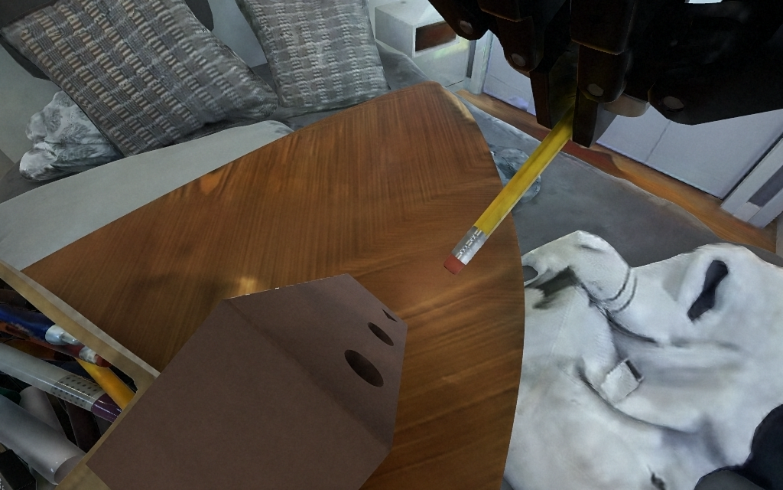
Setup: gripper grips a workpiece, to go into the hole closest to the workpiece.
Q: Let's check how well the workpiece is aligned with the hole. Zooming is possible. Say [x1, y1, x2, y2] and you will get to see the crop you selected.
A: [340, 190, 560, 410]
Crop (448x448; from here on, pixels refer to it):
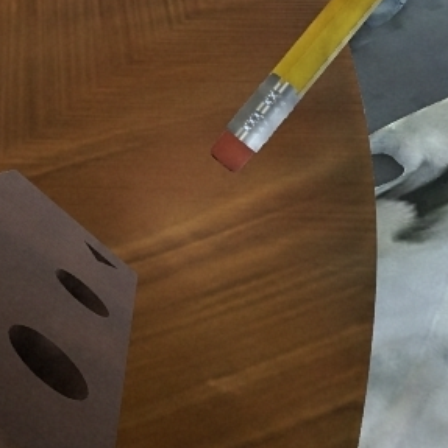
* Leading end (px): (220, 164)
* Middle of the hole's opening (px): (82, 292)
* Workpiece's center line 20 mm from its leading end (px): (290, 80)
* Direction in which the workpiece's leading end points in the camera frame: [-0.63, 0.77, 0.02]
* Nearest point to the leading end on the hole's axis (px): (203, 148)
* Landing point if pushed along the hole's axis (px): (103, 303)
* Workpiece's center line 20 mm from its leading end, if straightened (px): (291, 81)
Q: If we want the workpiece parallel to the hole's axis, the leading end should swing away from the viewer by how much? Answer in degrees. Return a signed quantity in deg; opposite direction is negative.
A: 0
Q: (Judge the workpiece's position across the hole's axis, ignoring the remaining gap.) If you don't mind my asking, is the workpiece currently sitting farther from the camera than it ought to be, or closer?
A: farther
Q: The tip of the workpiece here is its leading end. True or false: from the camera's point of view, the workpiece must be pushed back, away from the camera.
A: False
